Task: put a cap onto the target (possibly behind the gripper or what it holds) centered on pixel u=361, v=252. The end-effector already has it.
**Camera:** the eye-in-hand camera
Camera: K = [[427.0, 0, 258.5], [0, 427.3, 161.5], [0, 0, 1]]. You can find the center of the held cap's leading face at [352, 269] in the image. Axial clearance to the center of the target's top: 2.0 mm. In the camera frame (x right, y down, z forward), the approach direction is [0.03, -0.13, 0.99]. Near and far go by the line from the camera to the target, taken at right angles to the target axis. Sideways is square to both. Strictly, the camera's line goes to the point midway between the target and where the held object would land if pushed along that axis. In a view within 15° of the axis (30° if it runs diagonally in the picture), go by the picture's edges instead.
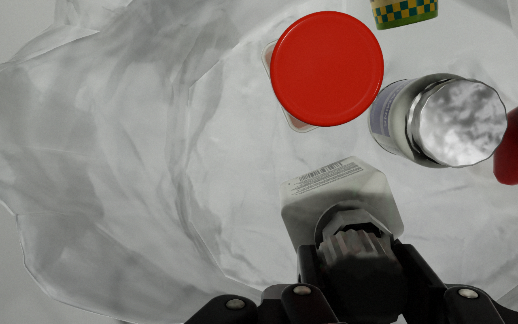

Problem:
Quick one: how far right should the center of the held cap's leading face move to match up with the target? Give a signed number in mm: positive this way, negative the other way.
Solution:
6.1
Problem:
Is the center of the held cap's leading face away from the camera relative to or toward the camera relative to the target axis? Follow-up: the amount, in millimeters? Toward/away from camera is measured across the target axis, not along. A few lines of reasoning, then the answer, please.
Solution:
Leading end at [352, 269], target at [361, 252]
Gap along the axis ≈ 2.0 mm
Pushed straight on, it lands at [351, 267]
Its miss has a component of 9.0 px away from the camera
Scale that way ≈ 2.48 px/mm
Offset = 9.0 / 2.48 = 3.6 mm
Answer: away, 3.6 mm
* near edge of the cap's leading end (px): [333, 233]
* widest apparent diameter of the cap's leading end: 86 px
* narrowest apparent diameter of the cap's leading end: 79 px
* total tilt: 5°
